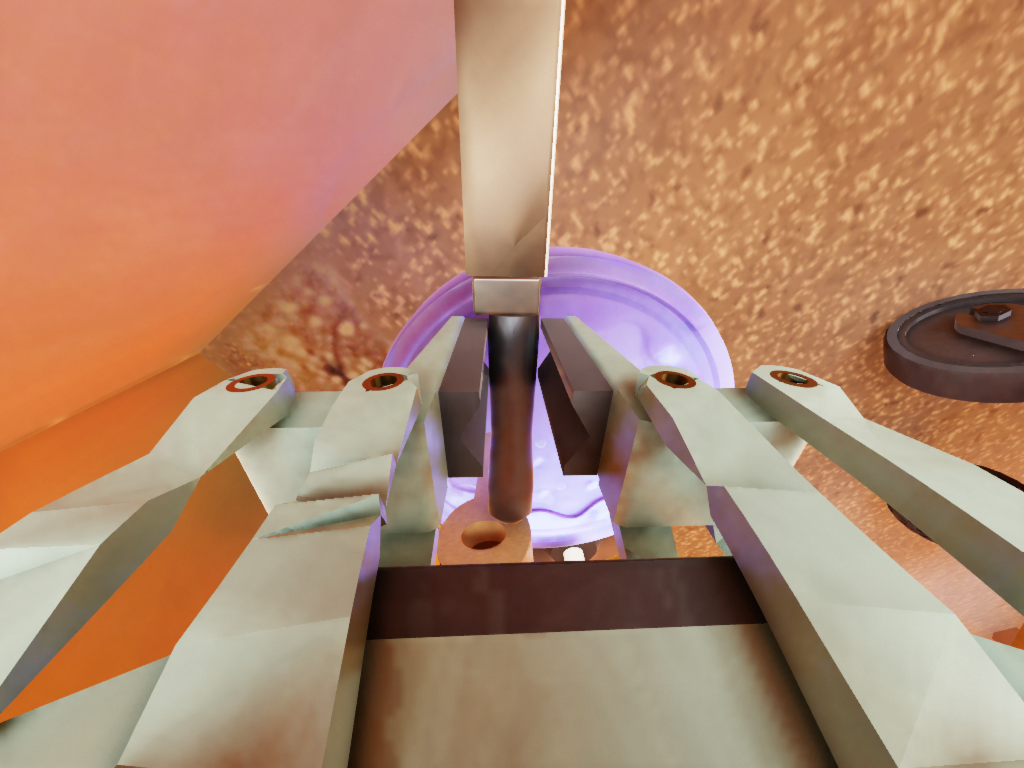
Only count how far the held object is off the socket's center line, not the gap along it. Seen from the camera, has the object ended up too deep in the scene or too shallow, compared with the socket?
Too deep
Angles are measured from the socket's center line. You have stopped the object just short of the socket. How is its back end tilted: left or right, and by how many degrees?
Right, 6°
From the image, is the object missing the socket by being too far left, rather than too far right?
No
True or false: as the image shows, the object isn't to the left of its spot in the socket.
True
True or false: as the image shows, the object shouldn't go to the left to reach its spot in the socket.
False
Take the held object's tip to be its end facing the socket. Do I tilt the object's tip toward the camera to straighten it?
No.
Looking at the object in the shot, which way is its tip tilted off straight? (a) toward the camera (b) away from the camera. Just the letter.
a
